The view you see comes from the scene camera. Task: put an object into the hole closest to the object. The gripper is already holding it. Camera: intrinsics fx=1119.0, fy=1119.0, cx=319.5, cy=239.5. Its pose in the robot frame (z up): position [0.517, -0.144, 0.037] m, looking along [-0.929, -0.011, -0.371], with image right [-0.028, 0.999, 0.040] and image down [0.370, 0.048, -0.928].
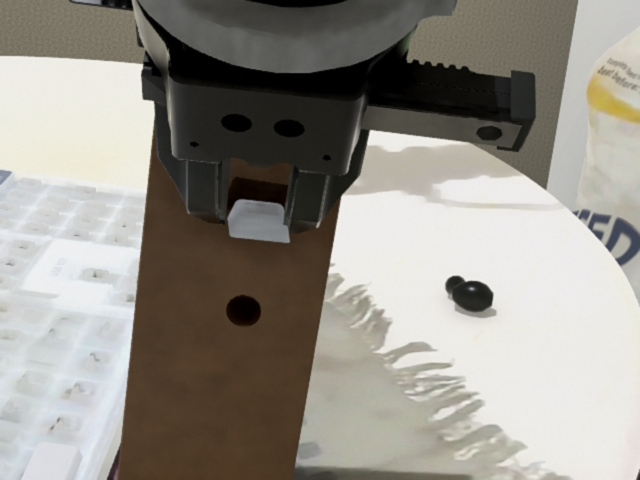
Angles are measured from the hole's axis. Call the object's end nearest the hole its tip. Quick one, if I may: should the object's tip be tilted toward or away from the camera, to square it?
Toward
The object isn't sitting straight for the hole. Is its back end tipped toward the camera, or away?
Toward
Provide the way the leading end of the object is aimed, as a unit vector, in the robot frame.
[-0.99, -0.15, -0.03]
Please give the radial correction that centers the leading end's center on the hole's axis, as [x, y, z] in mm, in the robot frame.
[0.0, 0.0, 0.6]
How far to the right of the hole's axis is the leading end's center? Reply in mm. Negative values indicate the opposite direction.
0.2
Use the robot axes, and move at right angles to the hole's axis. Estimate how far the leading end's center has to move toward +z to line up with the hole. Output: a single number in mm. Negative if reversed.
0.6
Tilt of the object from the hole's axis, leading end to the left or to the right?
Left
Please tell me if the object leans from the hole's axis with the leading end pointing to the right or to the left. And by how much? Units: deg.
Left, 8°
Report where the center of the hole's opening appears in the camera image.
(259, 198)
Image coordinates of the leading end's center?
(257, 210)
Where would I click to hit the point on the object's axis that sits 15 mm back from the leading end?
(261, 228)
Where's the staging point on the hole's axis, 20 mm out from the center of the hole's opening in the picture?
(253, 223)
